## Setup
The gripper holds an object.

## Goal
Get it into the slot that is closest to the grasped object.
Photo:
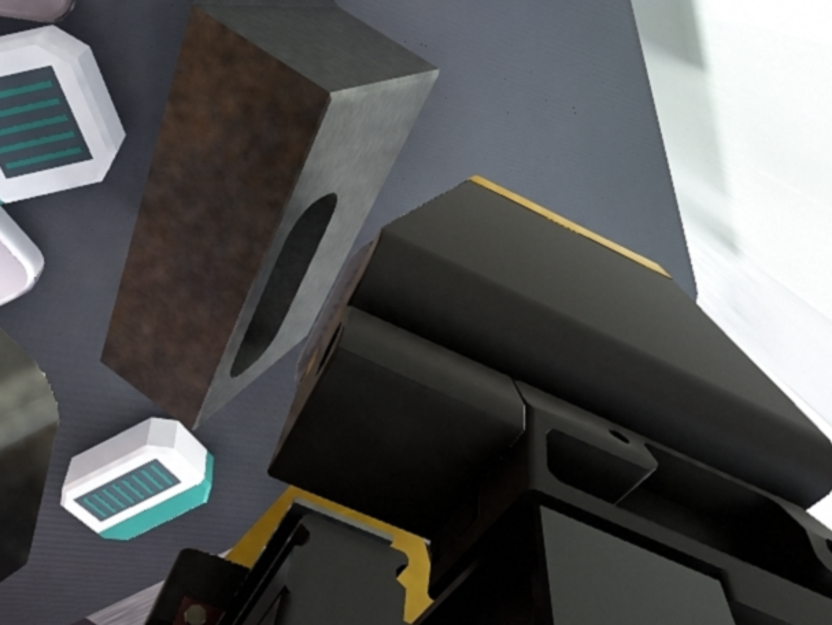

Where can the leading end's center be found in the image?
(328,306)

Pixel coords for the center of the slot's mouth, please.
(281,291)

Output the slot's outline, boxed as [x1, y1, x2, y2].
[230, 192, 337, 376]

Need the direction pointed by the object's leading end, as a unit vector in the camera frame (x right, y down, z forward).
[-0.80, -0.58, 0.17]

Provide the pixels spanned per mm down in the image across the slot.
4.1

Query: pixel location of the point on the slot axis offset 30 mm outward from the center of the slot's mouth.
(383,362)

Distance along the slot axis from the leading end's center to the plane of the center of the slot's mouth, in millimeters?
12 mm

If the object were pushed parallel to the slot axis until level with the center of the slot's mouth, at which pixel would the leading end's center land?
(288,278)

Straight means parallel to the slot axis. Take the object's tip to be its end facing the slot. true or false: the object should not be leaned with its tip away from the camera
true

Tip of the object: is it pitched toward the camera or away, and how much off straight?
Away, 1.5°

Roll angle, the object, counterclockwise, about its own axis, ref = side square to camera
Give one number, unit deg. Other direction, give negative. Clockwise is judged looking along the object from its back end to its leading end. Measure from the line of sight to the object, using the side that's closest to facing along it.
+35.9

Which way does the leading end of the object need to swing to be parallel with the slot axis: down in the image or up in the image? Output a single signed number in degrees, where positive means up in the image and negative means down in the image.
-1.4

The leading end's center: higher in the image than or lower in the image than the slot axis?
Higher

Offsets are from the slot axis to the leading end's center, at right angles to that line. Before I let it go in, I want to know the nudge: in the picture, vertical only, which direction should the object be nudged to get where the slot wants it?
Down

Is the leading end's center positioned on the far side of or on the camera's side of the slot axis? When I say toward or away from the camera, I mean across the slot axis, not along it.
Camera's side

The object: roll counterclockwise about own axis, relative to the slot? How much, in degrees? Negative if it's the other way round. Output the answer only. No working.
+0.5
